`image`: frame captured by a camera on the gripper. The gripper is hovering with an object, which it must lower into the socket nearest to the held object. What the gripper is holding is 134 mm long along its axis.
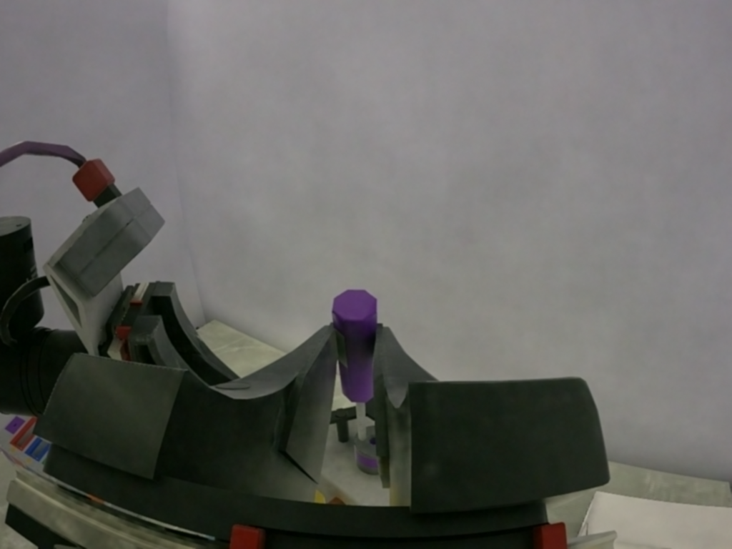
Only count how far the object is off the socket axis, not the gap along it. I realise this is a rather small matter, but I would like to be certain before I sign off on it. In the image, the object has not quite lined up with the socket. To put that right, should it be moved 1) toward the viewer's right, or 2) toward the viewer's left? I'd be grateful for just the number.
1
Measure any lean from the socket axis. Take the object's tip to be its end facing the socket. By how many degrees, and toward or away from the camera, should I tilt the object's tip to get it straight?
18 degrees, toward the camera.
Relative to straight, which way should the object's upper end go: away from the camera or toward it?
Its upper end should go away from the camera.
